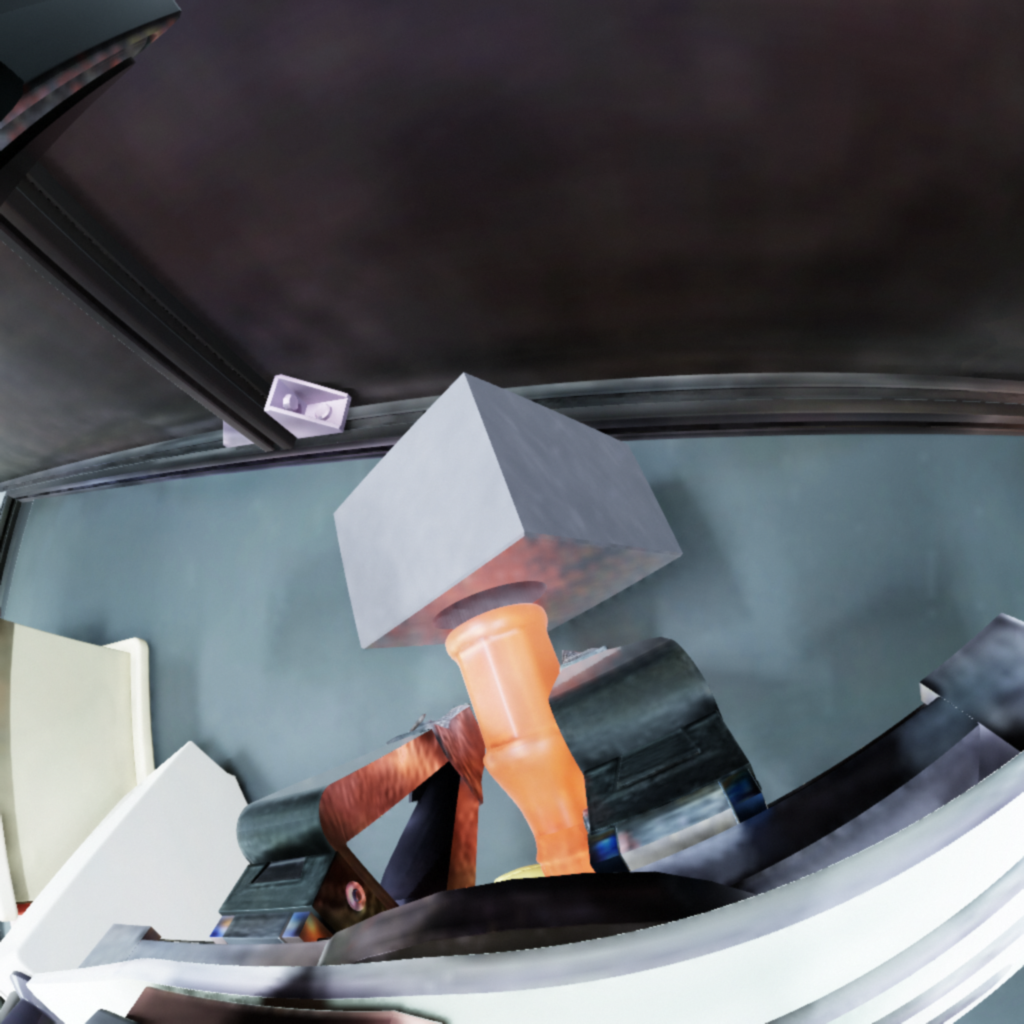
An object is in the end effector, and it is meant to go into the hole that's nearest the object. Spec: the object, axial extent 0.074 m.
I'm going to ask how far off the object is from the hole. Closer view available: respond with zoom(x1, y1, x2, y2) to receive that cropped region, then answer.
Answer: zoom(290, 480, 730, 920)
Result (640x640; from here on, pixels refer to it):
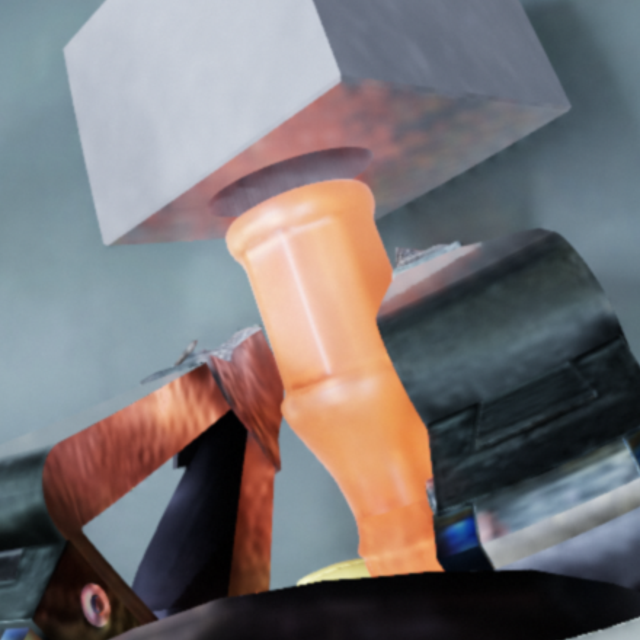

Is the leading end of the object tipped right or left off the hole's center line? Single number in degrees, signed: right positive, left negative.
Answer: -1

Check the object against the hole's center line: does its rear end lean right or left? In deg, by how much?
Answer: 1° right

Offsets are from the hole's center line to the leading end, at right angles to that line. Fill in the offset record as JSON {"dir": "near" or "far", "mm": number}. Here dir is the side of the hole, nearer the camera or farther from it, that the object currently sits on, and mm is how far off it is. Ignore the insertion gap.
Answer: {"dir": "far", "mm": 14}

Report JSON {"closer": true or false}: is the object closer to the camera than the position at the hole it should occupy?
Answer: {"closer": false}

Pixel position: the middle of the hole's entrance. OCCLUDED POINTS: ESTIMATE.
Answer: (290, 184)

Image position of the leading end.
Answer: (296, 210)

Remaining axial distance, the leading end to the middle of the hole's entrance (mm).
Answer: 1 mm

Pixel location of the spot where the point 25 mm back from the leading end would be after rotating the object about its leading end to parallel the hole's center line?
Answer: (336, 329)

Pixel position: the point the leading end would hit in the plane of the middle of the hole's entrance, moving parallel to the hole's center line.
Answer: (294, 203)
